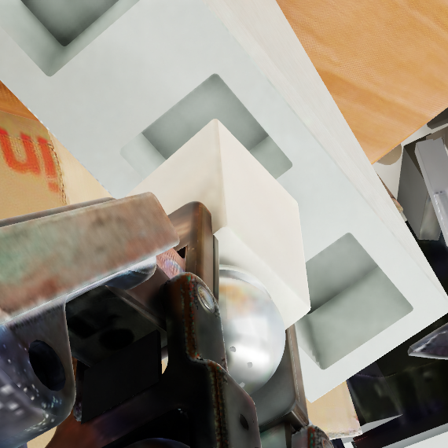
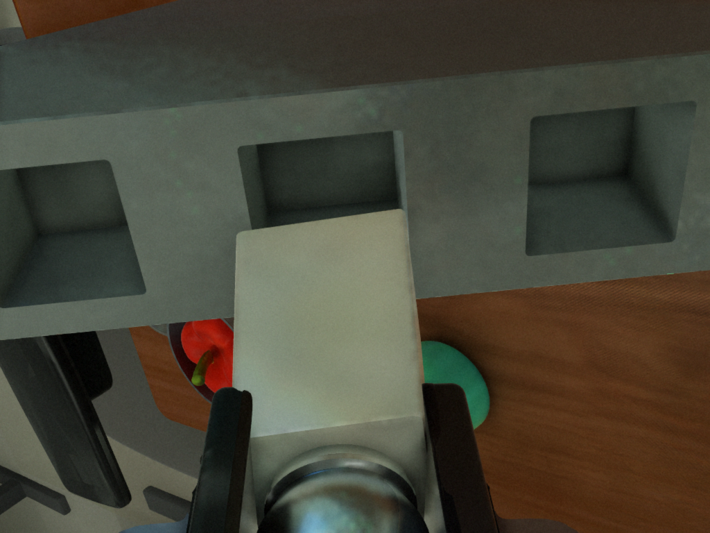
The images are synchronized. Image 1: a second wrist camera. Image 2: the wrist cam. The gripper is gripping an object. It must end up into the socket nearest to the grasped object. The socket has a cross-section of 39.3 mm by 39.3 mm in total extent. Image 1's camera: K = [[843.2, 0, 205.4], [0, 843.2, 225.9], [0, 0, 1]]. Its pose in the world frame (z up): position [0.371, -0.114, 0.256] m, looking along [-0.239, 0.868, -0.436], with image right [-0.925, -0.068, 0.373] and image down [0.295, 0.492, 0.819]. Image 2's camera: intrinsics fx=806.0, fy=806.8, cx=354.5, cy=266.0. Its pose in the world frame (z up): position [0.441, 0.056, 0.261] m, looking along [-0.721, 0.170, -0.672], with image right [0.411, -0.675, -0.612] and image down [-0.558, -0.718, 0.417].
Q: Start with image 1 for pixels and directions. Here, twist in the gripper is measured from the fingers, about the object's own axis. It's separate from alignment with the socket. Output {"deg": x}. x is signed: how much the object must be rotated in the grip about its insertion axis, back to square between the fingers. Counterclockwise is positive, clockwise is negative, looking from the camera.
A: {"deg": -8}
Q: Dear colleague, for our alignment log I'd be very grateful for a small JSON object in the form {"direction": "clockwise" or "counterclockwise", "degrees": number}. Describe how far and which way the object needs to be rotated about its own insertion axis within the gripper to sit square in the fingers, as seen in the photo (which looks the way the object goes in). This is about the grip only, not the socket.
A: {"direction": "clockwise", "degrees": 8}
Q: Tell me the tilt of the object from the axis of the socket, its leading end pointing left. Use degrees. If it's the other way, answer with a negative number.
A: 0
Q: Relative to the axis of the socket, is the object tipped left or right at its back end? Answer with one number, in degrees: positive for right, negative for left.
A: 0
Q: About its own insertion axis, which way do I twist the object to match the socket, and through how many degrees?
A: Clockwise, through 3 degrees.
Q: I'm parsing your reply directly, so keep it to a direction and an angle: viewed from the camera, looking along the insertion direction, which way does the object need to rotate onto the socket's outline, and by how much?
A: clockwise 3°
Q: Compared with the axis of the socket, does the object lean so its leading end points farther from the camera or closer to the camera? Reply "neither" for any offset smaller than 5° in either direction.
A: neither
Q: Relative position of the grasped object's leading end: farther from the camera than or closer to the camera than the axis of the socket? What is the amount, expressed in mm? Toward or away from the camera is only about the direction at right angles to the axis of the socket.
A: closer, 0.3 mm
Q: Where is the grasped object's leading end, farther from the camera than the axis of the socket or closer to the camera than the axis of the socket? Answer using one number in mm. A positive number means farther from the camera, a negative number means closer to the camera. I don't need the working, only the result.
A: -0.3
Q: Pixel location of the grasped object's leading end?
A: x=210, y=200
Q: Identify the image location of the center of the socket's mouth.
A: x=206, y=158
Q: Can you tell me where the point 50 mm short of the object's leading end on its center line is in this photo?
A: x=218, y=293
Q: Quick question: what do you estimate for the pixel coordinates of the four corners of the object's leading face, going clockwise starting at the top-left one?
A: x=121, y=197, x=215, y=115, x=299, y=203, x=206, y=277
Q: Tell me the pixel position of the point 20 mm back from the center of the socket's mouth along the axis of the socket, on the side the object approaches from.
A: x=209, y=183
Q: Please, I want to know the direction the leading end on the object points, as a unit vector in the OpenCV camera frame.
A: [-0.03, -0.44, 0.90]
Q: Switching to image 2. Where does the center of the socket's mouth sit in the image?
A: x=328, y=210
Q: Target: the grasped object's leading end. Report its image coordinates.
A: x=332, y=288
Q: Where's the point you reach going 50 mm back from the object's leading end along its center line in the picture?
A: x=339, y=462
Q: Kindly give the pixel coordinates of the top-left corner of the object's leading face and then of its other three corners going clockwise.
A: x=235, y=230, x=404, y=206, x=420, y=340, x=268, y=360
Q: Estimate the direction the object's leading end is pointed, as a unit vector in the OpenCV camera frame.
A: [-0.04, -0.54, 0.84]
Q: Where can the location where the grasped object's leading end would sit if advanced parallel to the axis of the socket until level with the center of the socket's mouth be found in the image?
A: x=329, y=211
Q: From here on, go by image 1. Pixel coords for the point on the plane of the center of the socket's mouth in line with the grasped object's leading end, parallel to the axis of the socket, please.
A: x=206, y=157
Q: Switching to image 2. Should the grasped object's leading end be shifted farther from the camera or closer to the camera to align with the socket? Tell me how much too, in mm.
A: closer, 0.2 mm
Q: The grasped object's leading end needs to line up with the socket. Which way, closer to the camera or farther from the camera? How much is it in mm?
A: closer, 0.2 mm
